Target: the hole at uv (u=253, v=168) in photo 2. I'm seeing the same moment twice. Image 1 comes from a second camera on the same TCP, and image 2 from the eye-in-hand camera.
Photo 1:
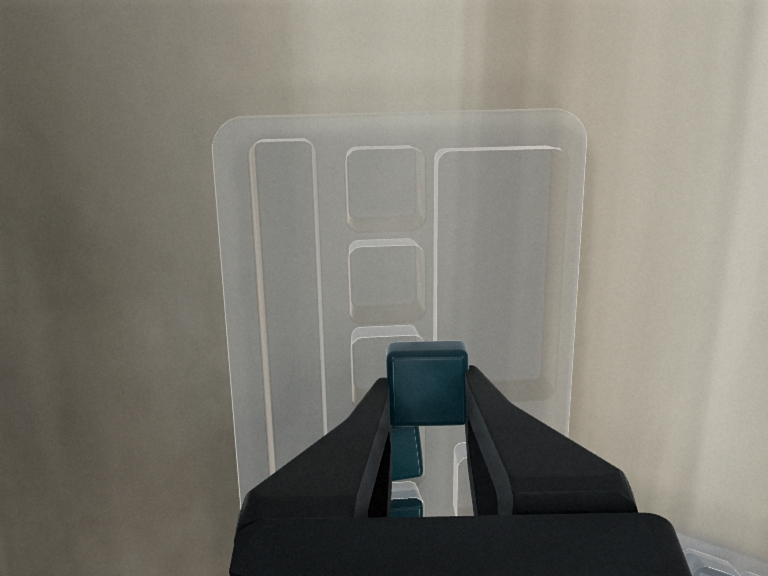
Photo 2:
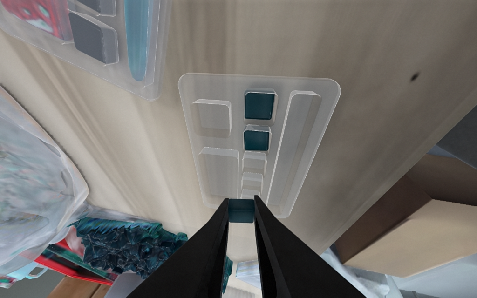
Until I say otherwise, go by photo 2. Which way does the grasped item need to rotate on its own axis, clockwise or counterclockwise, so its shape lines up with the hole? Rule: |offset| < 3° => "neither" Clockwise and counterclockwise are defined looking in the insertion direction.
neither
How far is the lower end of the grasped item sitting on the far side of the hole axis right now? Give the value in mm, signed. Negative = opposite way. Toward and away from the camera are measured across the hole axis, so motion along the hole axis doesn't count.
12.3
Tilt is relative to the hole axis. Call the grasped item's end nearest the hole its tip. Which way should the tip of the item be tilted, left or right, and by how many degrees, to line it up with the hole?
Right, 6.6 degrees
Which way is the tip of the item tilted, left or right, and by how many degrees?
Left, 6.6 degrees
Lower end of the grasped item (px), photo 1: (426, 375)
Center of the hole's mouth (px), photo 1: (388, 373)
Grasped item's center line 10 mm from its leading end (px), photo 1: (428, 391)
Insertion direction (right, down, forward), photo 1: [-0.10, -0.31, 0.95]
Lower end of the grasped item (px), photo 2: (241, 205)
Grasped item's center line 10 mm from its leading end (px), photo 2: (241, 217)
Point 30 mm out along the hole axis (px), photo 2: (251, 196)
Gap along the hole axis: 30.2 mm
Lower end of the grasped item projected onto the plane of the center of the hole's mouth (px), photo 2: (245, 177)
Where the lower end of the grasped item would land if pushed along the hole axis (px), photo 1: (411, 333)
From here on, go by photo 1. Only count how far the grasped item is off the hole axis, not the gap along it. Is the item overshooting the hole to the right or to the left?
right
